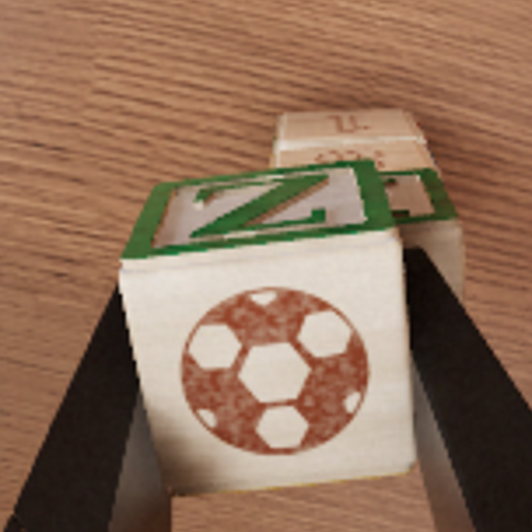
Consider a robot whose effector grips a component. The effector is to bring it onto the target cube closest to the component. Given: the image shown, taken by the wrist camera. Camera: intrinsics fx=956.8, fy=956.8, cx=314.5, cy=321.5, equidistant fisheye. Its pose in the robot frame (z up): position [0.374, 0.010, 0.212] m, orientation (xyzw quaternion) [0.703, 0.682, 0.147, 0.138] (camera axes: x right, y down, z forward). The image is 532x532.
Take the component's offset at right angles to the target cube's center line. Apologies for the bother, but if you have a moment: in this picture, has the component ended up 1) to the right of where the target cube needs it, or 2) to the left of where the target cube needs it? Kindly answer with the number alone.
2
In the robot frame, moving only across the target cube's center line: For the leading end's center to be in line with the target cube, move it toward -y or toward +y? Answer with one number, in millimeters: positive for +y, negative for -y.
11.7
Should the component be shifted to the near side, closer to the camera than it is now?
No
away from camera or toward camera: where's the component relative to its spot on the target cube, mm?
toward camera, 9.3 mm
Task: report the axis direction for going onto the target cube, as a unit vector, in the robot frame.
[0.00, 0.00, -1.00]
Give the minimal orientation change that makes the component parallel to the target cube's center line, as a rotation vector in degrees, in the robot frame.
[0, -1, 0]
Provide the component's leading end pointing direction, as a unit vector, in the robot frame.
[-0.02, -0.01, -1.00]
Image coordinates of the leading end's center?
[277, 274]
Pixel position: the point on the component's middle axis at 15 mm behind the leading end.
[275, 319]
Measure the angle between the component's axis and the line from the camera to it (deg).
21.4
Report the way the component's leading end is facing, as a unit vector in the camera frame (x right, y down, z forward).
[-0.02, -0.41, 0.91]
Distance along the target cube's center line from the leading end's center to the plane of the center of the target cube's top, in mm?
0.9 mm
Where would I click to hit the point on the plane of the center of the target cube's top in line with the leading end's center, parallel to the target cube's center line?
[277, 271]
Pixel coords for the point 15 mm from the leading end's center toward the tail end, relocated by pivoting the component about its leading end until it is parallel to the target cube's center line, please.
[275, 317]
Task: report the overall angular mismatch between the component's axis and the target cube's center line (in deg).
1.1
